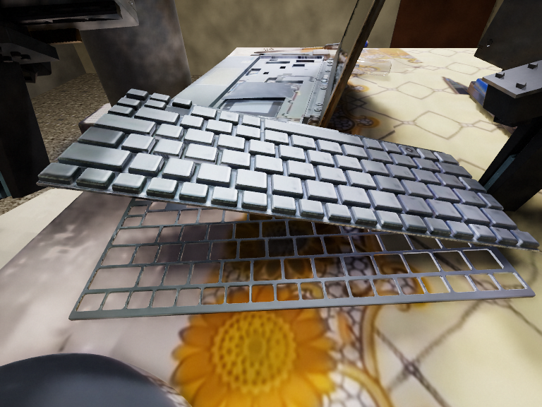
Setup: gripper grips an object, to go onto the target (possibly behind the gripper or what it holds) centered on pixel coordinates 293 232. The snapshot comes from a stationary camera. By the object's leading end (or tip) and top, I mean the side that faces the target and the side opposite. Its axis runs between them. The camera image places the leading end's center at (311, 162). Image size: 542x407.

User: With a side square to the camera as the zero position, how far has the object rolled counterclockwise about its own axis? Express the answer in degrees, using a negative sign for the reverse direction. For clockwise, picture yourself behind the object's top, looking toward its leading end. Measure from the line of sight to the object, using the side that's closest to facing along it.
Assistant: 18.9

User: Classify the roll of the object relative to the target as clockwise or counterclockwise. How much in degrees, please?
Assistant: 0.4° clockwise

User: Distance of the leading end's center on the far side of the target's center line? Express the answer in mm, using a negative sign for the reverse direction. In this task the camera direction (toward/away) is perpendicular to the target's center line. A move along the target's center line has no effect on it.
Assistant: 20.4

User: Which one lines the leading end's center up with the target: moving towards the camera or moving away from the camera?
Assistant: Towards

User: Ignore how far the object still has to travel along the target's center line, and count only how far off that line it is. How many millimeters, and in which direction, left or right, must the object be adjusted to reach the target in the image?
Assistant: 9.0 mm, left

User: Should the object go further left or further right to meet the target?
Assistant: left

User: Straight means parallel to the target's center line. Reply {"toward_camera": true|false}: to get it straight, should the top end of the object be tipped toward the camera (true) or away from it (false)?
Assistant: {"toward_camera": true}

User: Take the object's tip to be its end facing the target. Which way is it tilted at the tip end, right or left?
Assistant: left

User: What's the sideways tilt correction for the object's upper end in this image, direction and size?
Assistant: Left, 13.8°
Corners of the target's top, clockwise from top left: (135, 190), (437, 176), (539, 296), (65, 320)
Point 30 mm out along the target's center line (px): (294, 200)
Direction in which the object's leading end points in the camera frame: [-0.21, 0.73, 0.65]
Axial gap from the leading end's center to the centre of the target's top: 44.7 mm
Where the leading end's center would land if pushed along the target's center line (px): (307, 212)
